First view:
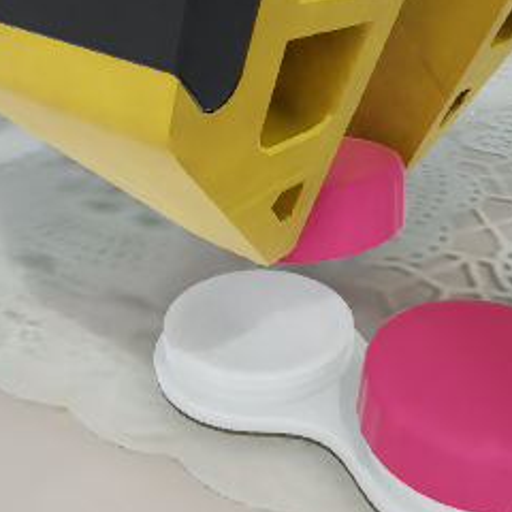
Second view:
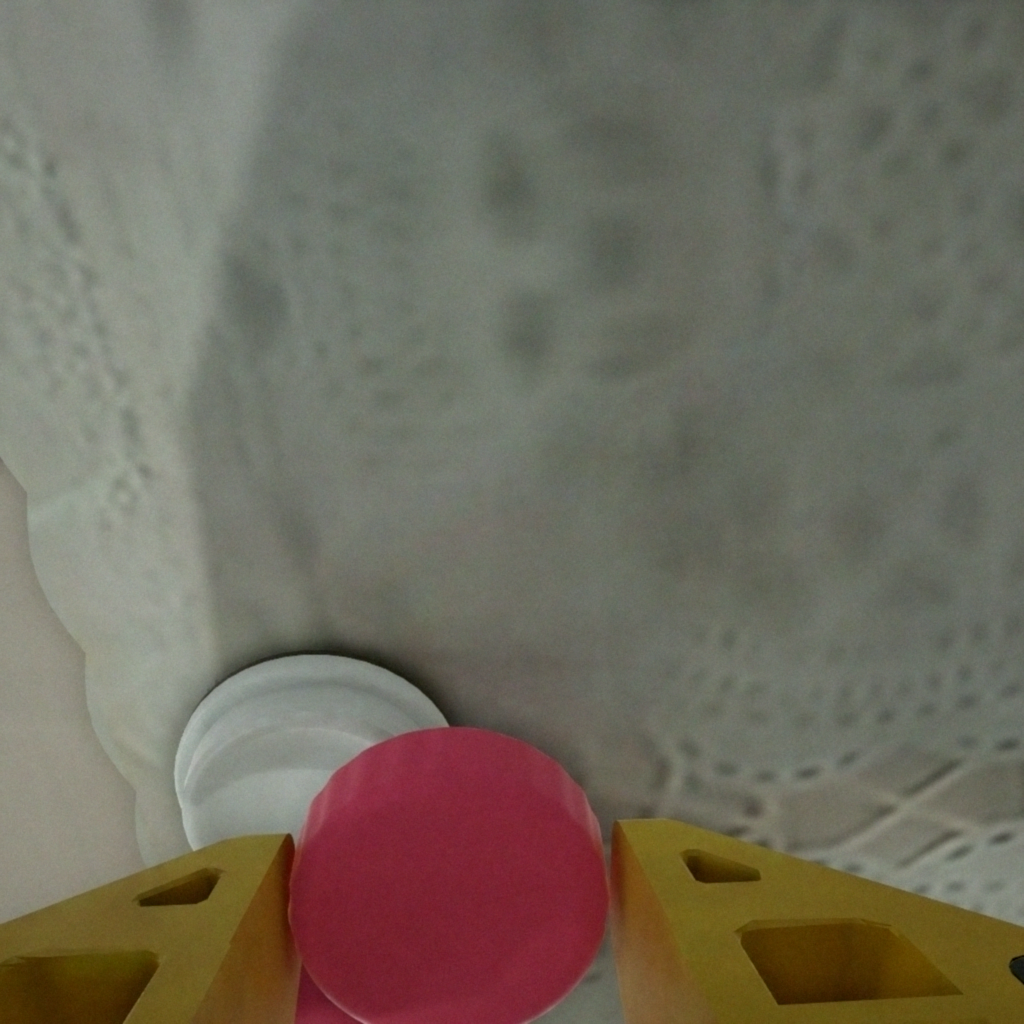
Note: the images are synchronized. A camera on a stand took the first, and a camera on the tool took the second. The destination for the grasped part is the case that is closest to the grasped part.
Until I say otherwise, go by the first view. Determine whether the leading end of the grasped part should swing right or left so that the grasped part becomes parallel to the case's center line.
left
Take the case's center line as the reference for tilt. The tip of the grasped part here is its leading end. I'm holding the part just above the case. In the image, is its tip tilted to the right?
Yes
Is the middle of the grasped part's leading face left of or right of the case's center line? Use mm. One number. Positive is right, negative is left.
7
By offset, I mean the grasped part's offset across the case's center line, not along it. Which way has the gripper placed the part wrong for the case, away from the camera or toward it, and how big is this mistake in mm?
Away from the camera, 12 mm.
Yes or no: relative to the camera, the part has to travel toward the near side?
Yes
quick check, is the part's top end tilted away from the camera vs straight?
yes
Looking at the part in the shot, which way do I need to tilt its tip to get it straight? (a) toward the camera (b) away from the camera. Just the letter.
b
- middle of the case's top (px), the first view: x=259, y=316
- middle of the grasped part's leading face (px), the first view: x=307, y=220
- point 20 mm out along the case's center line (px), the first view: x=255, y=176
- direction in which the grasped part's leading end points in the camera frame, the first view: [0.07, 0.81, 0.58]
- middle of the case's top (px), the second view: x=312, y=819
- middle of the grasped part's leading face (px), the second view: x=450, y=859
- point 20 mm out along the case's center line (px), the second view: x=285, y=984
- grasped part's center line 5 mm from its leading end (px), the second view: x=450, y=894
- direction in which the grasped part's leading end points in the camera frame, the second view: [-0.05, -0.30, 0.95]
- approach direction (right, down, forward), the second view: [-0.06, -0.42, 0.90]
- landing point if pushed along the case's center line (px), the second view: x=450, y=798
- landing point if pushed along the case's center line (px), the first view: x=306, y=271
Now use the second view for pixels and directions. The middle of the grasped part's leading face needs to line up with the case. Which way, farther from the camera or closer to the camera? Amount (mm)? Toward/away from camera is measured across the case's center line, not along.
4 mm farther
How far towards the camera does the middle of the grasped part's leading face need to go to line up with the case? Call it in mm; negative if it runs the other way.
-4
